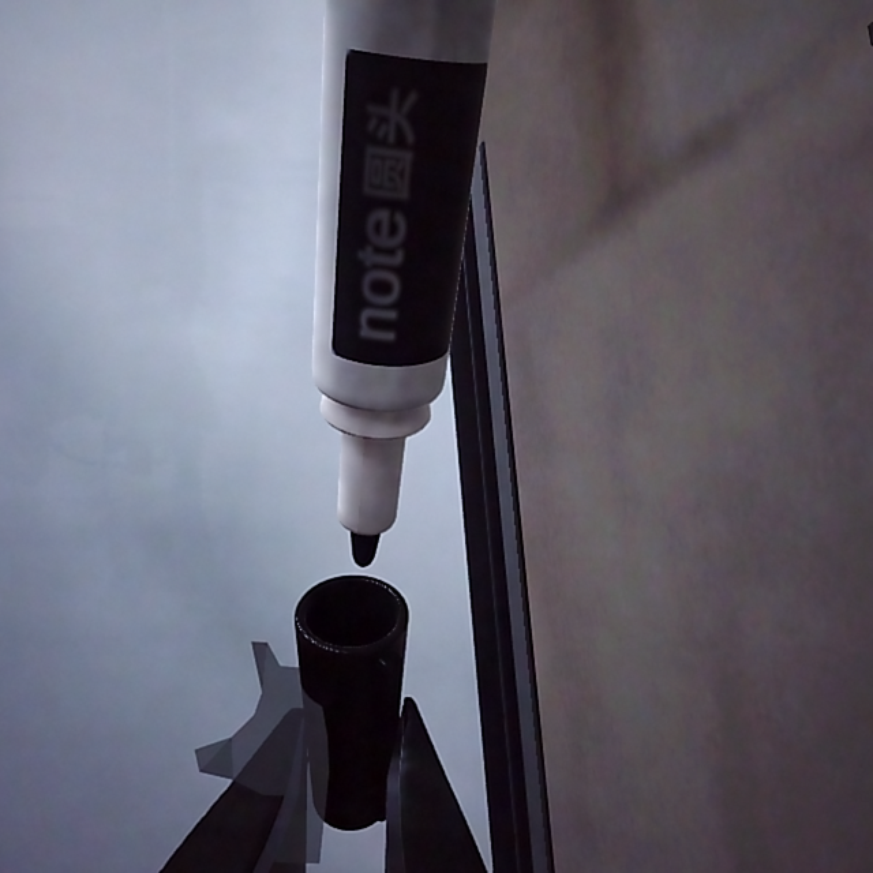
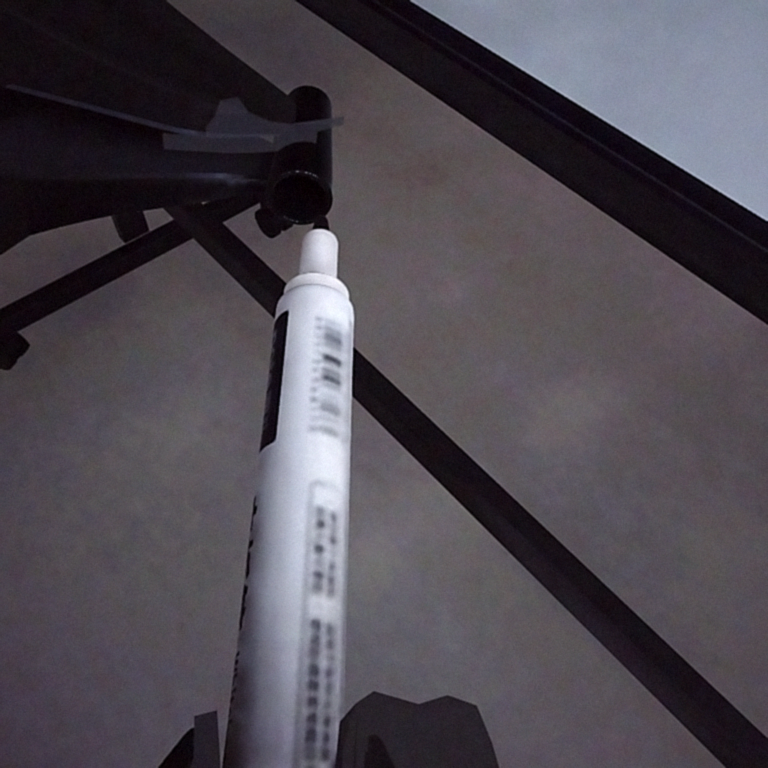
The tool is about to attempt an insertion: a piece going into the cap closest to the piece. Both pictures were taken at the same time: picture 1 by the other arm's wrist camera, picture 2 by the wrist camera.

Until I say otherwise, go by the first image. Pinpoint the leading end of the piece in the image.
x=362, y=565

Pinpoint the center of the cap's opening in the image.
x=352, y=611

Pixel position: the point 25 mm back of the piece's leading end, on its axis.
x=377, y=393

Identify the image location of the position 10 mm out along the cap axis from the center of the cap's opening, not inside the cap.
x=352, y=547

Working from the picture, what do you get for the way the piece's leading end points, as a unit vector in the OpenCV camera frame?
[-0.11, 0.86, 0.50]

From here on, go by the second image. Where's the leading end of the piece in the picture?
x=321, y=216

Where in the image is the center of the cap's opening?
x=299, y=199

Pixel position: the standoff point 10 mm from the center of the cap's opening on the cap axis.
x=296, y=229

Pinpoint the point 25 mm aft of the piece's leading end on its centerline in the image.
x=315, y=303

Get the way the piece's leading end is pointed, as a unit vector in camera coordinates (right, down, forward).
[0.00, -0.81, 0.58]

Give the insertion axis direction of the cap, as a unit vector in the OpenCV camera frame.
[-0.01, -0.78, 0.63]

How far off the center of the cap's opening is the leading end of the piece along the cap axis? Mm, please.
3.0 mm

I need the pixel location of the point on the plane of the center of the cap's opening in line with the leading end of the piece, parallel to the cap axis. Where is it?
x=322, y=207

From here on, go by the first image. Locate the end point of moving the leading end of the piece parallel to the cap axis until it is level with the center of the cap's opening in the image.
x=362, y=583

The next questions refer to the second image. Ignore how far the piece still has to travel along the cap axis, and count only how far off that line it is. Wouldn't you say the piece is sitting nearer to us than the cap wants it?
No

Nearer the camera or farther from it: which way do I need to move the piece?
Nearer the camera.

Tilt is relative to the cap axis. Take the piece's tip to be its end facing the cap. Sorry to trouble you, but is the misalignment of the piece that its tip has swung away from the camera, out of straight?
No

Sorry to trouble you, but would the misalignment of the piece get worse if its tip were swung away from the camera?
No

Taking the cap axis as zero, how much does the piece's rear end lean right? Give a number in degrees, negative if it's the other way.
0

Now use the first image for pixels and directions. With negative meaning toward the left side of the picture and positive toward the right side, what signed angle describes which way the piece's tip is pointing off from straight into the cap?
-3°

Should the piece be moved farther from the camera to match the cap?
No
